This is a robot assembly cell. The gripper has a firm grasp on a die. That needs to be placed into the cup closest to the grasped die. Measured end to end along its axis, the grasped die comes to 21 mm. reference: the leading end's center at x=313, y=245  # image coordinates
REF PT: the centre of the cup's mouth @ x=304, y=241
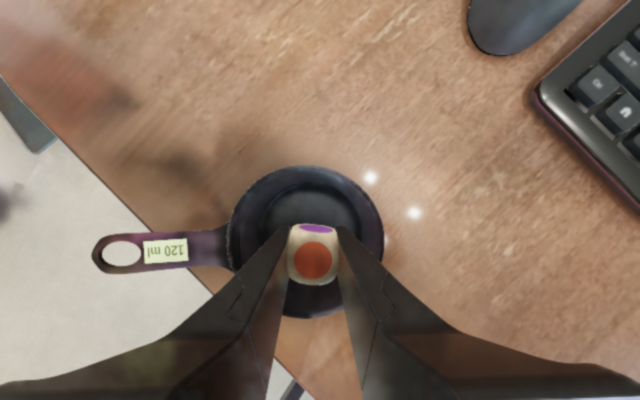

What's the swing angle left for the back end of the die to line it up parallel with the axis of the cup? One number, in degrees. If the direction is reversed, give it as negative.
3

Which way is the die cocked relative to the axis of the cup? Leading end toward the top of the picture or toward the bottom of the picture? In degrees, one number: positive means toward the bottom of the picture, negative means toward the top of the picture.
-4

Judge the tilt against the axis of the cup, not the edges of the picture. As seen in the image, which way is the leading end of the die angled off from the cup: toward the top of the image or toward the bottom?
top

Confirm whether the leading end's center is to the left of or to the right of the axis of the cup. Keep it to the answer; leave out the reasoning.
right

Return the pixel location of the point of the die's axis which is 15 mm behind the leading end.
x=313, y=255

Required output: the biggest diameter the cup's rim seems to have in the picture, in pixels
152 px

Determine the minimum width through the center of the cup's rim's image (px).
147 px

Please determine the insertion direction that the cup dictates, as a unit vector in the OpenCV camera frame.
[0.03, 0.00, 1.00]

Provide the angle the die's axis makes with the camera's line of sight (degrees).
16°

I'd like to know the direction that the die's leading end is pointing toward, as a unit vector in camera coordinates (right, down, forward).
[-0.03, -0.07, 1.00]

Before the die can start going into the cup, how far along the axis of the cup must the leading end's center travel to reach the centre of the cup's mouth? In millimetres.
Unclear from nearly end-on: probably 4 to 17 mm. A look from the side would settle it.

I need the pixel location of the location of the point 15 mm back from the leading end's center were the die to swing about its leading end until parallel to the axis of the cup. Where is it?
x=311, y=252

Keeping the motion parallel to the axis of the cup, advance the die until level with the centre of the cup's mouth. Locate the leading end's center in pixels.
x=314, y=241
